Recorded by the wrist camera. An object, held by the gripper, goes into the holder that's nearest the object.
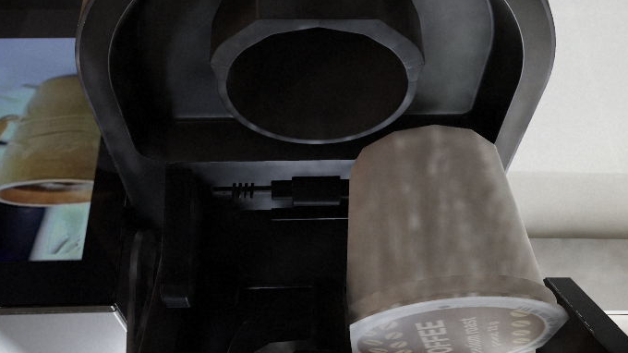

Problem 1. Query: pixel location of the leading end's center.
(423, 164)
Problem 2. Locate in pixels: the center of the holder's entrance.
(317, 88)
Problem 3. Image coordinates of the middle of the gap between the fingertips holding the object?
(436, 313)
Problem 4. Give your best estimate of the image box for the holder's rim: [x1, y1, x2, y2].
[227, 26, 407, 138]
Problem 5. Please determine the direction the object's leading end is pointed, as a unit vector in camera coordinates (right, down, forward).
[-0.07, -0.86, 0.50]
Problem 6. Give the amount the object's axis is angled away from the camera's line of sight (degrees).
60°
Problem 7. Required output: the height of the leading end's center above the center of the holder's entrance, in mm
19.7 mm
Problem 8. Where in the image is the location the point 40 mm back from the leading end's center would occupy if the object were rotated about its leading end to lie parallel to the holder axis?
(443, 318)
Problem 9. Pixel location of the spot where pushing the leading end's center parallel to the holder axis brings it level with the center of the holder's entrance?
(415, 101)
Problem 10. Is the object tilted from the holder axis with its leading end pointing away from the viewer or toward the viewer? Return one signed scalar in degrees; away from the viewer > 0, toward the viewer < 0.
-2
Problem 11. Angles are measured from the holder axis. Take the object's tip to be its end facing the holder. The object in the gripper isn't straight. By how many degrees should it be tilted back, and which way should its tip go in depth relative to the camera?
2°, tip away from the camera
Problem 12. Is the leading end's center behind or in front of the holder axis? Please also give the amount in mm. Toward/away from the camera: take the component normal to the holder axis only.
behind, 9.3 mm
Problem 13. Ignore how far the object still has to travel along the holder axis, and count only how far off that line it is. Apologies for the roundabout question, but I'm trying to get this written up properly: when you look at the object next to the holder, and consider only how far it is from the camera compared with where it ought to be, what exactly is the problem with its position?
It's too far from the camera
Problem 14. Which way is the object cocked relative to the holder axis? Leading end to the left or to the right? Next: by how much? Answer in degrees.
left, 1°
